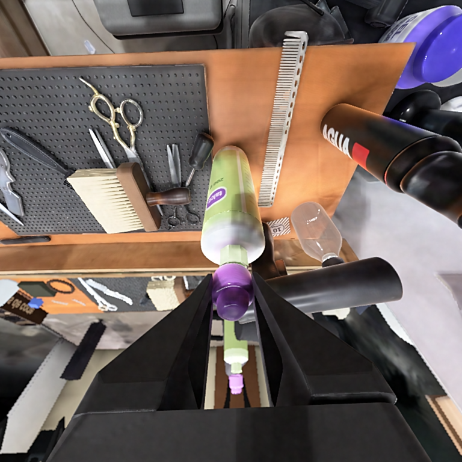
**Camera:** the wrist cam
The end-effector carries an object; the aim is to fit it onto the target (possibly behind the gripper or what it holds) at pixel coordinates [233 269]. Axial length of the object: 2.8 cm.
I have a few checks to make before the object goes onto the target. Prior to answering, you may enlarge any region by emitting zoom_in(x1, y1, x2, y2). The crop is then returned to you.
zoom_in(190, 240, 290, 340)
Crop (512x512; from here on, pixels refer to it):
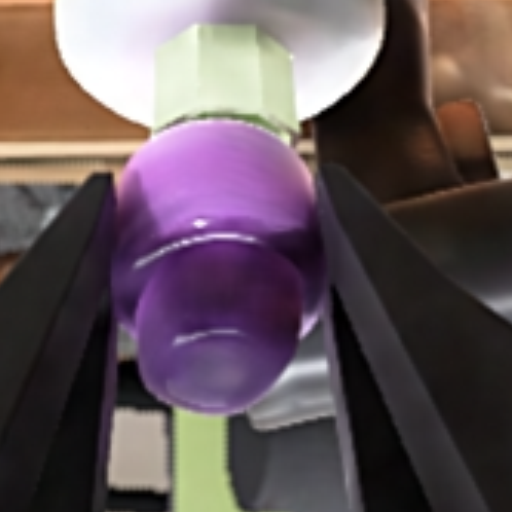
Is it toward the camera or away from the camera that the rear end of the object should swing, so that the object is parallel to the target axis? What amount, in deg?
away, 17°
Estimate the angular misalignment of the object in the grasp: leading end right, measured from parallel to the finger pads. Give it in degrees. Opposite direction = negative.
-1
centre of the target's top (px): x=224, y=150
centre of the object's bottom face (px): x=214, y=195
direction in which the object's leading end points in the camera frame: [-0.03, -0.45, 0.89]
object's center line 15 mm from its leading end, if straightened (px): x=216, y=300
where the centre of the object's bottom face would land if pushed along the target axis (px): x=213, y=157
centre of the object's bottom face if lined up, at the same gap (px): x=225, y=188
